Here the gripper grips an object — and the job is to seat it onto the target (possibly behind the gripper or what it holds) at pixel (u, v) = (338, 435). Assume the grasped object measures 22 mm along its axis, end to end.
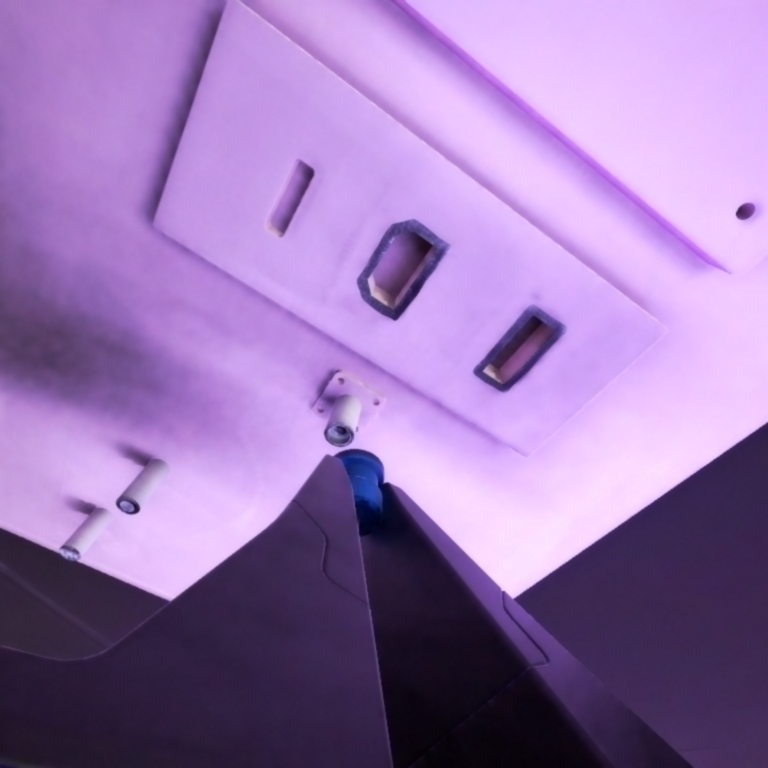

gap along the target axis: 16.1 mm
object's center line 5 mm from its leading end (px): (354, 485)
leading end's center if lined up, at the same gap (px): (326, 475)
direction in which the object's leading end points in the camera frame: [0.00, -0.51, 0.86]
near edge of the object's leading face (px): (361, 448)
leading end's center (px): (355, 470)
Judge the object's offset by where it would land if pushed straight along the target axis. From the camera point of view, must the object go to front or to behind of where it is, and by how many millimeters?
To behind, 3.9 mm
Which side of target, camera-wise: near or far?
Near.
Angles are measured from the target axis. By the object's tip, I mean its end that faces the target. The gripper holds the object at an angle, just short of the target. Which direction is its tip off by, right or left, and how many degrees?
Left, 5 degrees
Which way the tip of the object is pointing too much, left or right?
It points too much to the left.
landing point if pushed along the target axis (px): (364, 430)
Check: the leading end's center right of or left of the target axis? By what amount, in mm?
6.4 mm right
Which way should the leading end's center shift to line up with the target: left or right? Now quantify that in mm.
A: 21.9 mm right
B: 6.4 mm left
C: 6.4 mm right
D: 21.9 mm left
B
